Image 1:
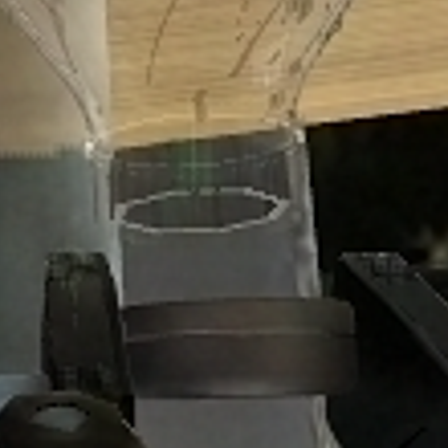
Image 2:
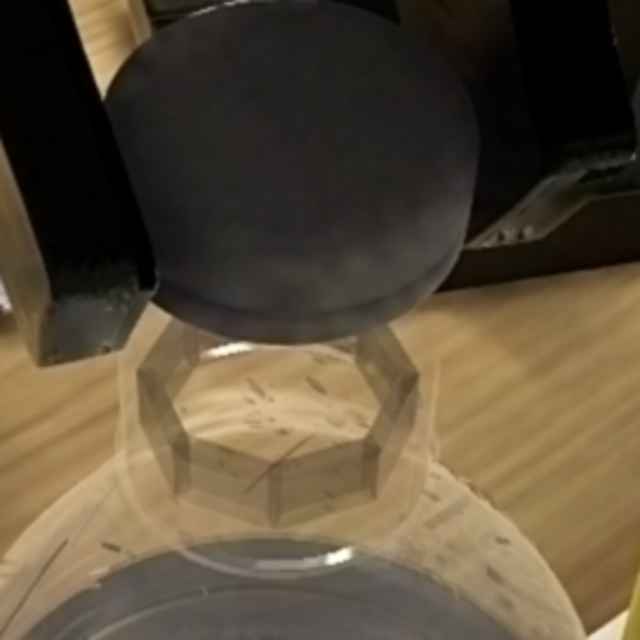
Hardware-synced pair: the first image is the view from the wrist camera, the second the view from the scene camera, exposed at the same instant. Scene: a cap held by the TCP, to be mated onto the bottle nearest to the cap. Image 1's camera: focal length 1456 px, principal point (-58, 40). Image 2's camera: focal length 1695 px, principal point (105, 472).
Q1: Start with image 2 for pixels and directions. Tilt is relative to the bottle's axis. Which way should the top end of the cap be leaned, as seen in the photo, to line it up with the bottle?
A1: Left
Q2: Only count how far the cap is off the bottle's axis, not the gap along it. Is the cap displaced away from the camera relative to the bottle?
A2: Yes
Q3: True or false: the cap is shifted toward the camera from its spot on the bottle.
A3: False
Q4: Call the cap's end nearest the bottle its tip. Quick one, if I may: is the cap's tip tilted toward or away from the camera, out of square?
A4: Away
